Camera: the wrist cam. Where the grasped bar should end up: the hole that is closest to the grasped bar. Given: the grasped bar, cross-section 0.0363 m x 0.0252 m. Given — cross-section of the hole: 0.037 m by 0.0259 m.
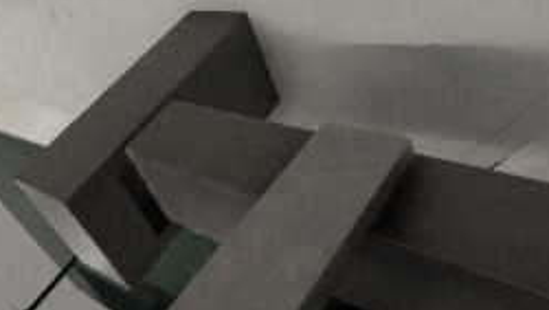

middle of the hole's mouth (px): (159, 184)
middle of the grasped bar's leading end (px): (169, 160)
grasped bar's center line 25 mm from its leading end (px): (221, 177)
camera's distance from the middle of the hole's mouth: 21.6 cm
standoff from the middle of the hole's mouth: 22 mm
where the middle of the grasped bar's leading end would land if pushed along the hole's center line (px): (128, 147)

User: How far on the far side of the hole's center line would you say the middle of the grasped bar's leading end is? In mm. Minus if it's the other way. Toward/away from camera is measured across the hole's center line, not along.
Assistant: -22

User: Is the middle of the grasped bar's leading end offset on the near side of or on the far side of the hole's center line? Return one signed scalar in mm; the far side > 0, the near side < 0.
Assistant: -22

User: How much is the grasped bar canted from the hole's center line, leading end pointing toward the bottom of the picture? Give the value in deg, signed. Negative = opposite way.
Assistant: -1

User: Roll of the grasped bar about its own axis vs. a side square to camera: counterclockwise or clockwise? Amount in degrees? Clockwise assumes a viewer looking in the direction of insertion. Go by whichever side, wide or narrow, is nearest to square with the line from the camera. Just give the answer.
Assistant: clockwise, 32°
